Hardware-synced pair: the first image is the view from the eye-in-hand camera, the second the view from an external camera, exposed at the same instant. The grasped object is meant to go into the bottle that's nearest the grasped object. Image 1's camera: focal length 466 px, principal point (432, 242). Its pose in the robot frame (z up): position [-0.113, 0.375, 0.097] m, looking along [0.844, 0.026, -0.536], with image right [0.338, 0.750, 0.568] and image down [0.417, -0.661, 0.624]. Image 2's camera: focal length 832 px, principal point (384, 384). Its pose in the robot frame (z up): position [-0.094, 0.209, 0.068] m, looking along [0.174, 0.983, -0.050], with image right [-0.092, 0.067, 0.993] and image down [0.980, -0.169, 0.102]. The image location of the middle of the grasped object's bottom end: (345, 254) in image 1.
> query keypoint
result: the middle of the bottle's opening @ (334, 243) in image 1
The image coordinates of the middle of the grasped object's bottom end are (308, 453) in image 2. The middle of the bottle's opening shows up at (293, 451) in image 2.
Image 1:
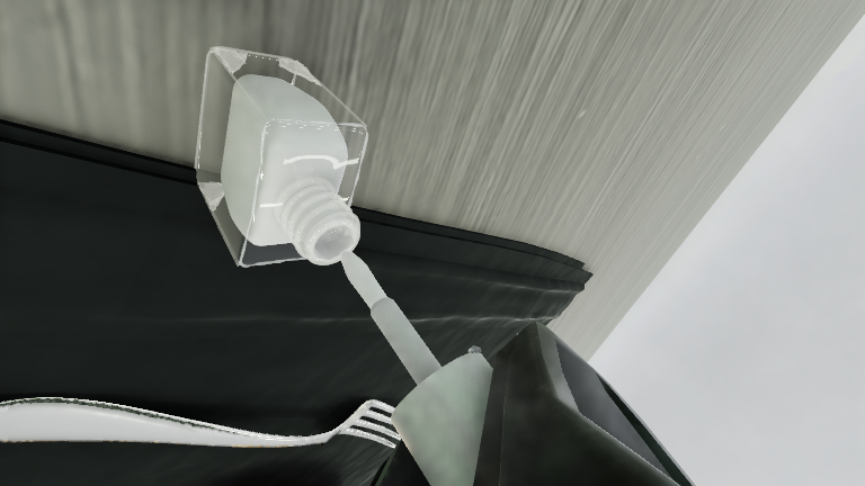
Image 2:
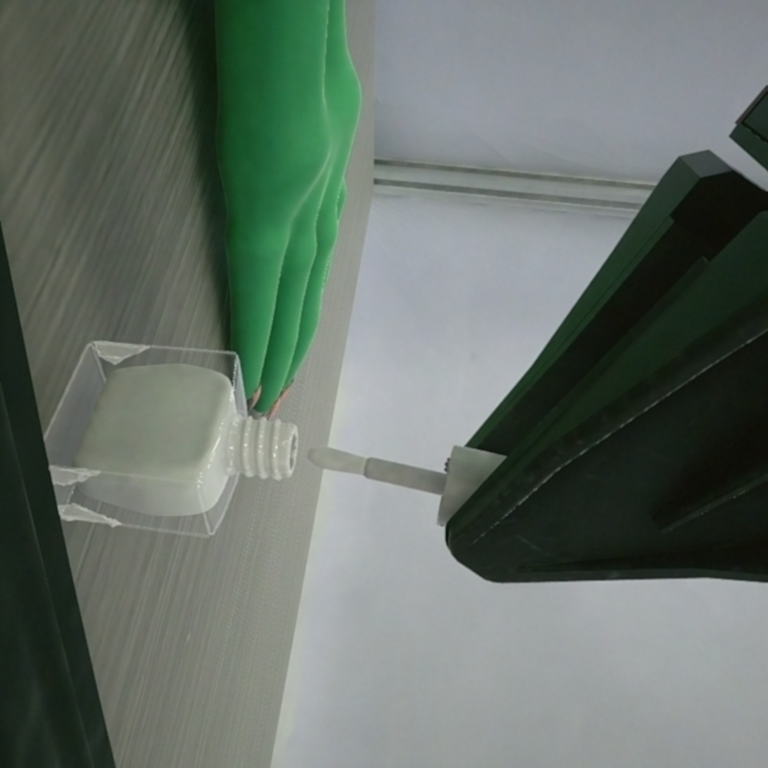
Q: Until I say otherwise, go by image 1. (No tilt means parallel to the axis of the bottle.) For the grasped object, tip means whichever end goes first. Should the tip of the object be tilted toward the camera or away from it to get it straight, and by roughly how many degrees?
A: Away from the camera, 6°
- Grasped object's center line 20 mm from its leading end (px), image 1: (409, 347)
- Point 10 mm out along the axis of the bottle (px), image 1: (363, 282)
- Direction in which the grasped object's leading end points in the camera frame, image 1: [-0.57, -0.69, 0.44]
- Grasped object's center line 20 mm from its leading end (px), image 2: (408, 476)
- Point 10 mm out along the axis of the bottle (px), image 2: (344, 456)
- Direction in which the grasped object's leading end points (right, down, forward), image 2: [-0.97, -0.21, 0.07]
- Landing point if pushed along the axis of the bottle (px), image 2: (293, 452)
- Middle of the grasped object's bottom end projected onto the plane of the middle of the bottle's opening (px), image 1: (337, 243)
